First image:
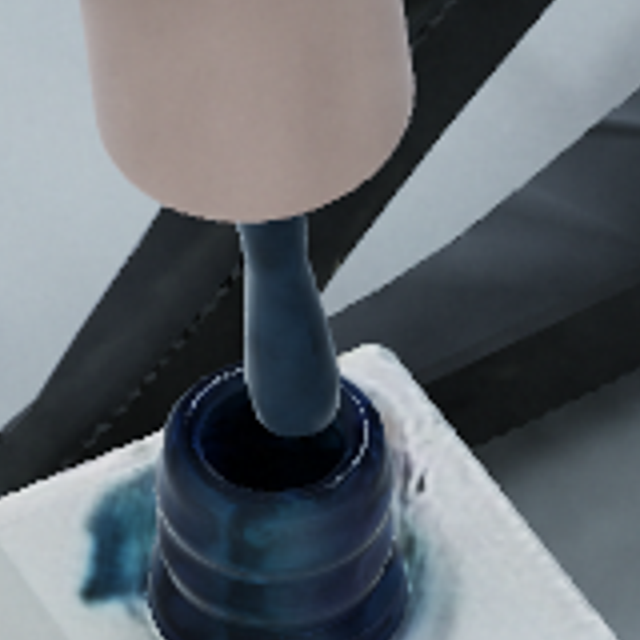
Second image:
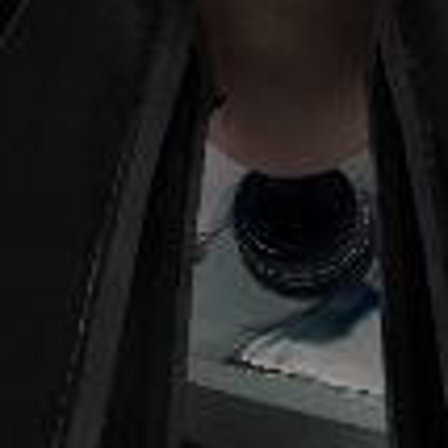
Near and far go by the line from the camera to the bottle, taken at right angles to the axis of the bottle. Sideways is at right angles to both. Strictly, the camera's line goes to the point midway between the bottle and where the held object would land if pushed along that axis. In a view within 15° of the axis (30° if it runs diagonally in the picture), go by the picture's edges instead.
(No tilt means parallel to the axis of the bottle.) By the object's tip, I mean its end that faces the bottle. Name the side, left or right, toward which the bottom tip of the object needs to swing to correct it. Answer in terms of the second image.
right

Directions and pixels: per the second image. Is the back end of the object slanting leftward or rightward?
It slants rightward.

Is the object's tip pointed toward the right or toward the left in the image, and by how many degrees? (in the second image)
Toward the left, 6°

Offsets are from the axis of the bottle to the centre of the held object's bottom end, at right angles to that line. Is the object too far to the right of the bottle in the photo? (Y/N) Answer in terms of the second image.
Y

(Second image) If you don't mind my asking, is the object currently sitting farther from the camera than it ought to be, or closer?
farther

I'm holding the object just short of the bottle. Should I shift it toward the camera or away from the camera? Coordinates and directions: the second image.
I should shift it toward the camera.

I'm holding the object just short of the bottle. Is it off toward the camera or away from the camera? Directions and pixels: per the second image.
It's off away from the camera.
